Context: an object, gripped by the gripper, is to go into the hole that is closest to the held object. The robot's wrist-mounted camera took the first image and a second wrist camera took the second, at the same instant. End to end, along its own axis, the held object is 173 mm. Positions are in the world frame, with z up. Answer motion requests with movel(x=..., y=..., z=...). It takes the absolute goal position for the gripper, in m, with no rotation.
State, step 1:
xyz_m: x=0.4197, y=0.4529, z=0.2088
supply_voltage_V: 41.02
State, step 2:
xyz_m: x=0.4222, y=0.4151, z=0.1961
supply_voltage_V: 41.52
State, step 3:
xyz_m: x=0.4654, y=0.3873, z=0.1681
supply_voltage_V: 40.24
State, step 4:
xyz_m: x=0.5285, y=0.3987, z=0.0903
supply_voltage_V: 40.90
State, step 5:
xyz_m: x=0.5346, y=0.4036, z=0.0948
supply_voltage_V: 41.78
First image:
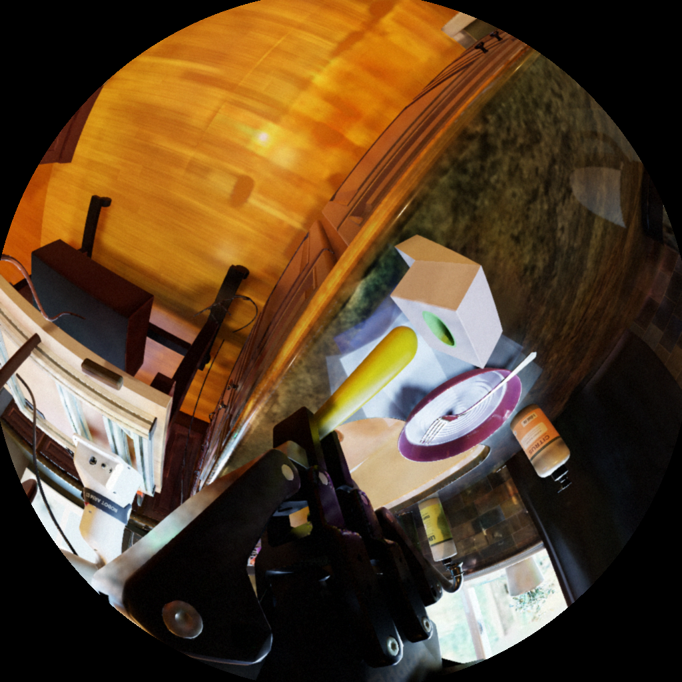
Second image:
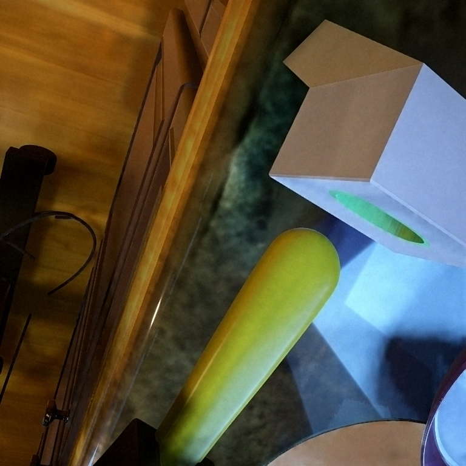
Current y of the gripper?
0.4036 m
